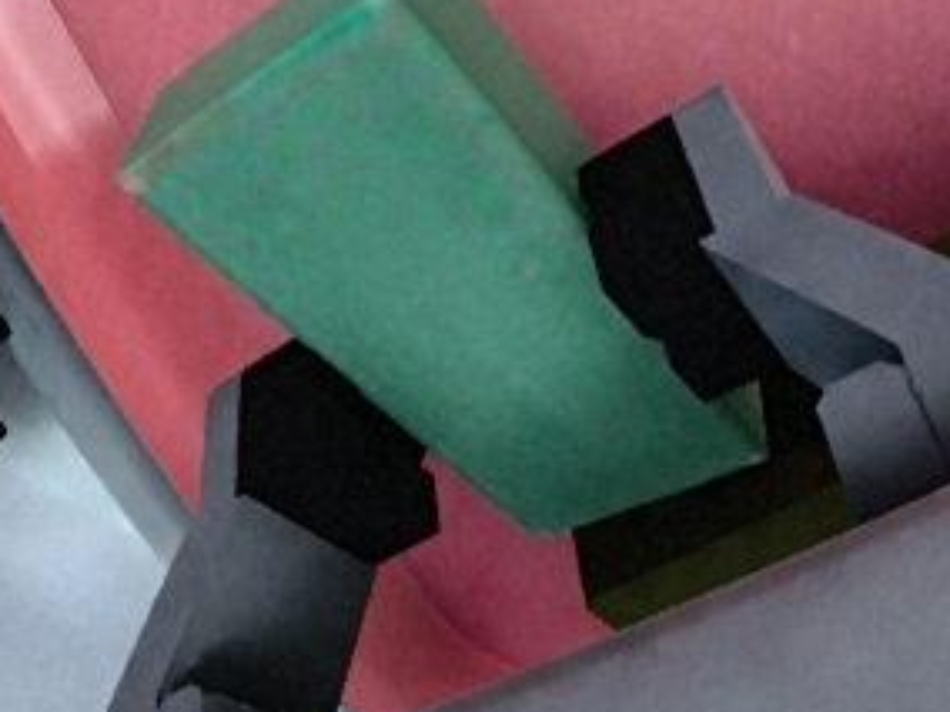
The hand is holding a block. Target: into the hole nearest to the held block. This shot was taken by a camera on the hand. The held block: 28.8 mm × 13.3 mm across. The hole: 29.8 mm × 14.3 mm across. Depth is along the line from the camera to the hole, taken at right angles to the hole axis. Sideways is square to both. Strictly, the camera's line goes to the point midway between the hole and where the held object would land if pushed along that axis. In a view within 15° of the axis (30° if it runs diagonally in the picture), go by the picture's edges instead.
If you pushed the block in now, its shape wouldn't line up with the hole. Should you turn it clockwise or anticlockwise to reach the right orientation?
Turn it anticlockwise.
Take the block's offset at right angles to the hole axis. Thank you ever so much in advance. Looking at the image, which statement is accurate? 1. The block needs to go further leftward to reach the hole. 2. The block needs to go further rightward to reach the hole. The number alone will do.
2
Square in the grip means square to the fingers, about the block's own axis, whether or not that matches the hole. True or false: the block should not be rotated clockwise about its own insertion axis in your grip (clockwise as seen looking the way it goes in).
True
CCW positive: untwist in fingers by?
+7°
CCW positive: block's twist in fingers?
-7°
